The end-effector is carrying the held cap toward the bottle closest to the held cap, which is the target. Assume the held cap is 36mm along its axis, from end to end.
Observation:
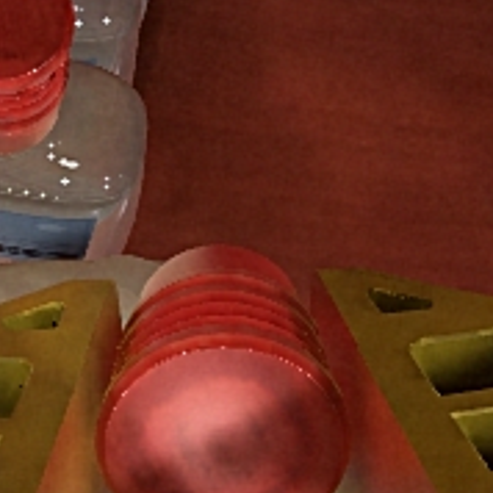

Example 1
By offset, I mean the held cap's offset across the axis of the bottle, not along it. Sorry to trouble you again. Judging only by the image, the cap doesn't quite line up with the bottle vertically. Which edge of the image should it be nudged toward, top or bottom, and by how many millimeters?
Top, 1.3 mm

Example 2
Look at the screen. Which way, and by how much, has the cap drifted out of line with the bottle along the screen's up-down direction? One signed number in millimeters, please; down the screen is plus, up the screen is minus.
+1.3 mm

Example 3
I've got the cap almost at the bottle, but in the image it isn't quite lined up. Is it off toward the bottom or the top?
bottom

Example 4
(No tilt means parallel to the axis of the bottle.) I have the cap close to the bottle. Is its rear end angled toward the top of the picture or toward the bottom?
Bottom

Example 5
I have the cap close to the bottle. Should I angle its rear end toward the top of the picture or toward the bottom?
Top

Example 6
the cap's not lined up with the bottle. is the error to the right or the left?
to the right

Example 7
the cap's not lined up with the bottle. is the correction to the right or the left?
to the left

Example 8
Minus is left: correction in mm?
-10.5 mm

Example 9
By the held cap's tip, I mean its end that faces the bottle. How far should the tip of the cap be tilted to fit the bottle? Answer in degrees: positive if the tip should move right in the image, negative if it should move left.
-10°

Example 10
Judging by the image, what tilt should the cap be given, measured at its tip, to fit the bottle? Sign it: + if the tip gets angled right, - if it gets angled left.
-10°
